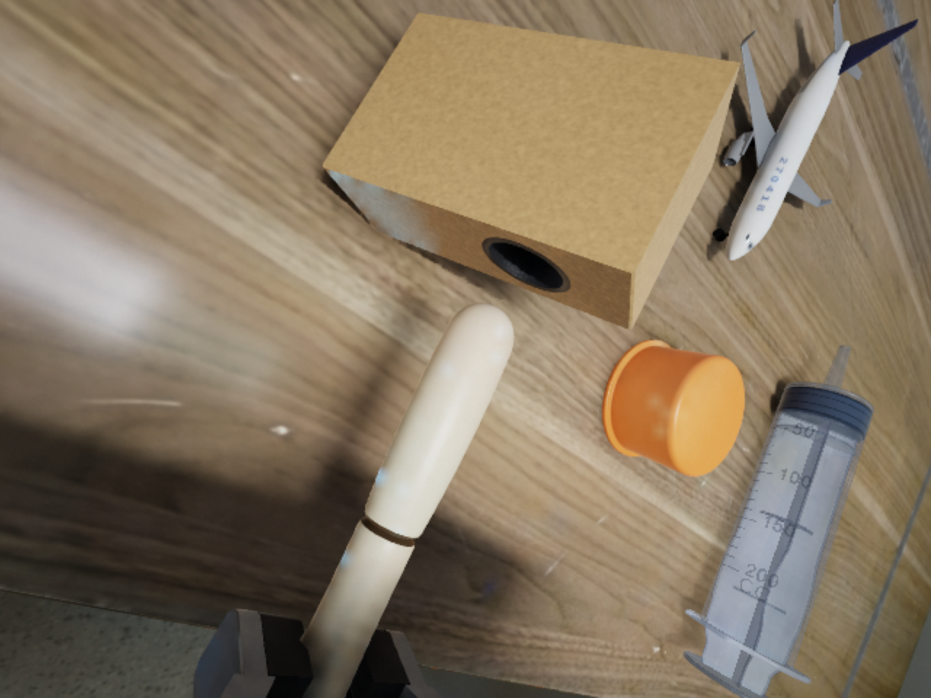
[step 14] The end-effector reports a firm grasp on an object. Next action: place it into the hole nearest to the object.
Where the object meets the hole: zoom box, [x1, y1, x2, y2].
[200, 130, 700, 630]
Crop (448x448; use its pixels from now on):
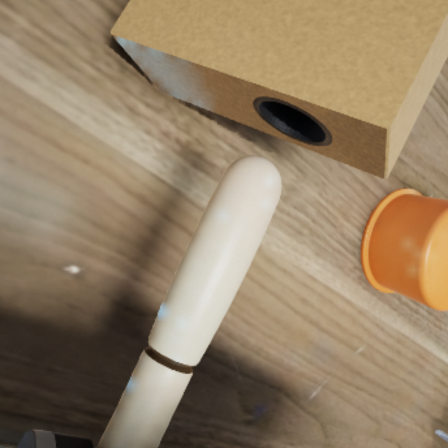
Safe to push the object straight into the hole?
Not yet. Swing the object's rear end 3° to the left, pivoting on its leading end. Shift the object 2 mm to the right and 5 mm away from the viewer. Then guide it straight in.
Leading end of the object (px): [264, 159]
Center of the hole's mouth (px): [291, 122]
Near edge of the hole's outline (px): [298, 110]
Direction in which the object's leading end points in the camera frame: [0.43, -0.89, 0.14]
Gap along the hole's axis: 15 mm
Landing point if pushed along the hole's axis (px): [289, 113]
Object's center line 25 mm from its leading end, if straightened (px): [219, 242]
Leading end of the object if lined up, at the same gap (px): [268, 166]
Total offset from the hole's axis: 6 mm
